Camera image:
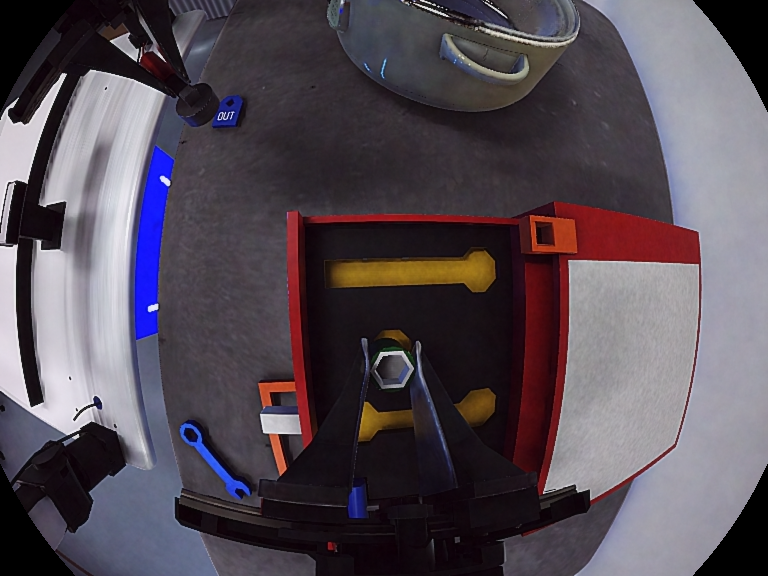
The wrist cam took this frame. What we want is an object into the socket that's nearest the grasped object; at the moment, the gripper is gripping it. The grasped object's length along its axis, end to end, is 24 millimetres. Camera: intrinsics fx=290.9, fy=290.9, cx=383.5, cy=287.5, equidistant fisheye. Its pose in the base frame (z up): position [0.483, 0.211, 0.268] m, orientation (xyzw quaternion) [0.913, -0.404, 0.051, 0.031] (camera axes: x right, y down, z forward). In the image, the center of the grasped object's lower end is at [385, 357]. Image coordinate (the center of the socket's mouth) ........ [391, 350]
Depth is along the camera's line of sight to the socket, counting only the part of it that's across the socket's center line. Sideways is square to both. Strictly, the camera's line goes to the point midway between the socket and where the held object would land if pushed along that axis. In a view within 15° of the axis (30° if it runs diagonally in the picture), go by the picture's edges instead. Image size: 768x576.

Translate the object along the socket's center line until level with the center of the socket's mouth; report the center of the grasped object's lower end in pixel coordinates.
[382, 350]
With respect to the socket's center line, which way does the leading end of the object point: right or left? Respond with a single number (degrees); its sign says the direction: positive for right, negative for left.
0
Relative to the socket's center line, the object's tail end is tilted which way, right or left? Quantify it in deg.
0°
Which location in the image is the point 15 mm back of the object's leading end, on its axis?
[389, 365]
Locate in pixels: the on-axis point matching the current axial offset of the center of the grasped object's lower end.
[395, 357]
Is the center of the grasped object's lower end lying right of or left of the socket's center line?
left
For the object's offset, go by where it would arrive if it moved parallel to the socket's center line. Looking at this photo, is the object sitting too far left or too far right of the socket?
It's sitting too far left.
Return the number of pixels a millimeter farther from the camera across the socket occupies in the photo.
1.6
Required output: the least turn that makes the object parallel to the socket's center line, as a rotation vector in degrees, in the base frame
[1, -1, 0]
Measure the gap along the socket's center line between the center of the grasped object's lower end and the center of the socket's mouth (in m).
0.0166
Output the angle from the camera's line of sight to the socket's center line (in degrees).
15
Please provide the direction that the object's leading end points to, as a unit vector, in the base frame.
[-0.01, -0.01, -1.00]
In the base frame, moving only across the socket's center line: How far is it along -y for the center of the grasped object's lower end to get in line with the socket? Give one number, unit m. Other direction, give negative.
0.0039
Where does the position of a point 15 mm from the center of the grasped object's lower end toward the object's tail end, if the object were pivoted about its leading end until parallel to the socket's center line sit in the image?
[389, 365]
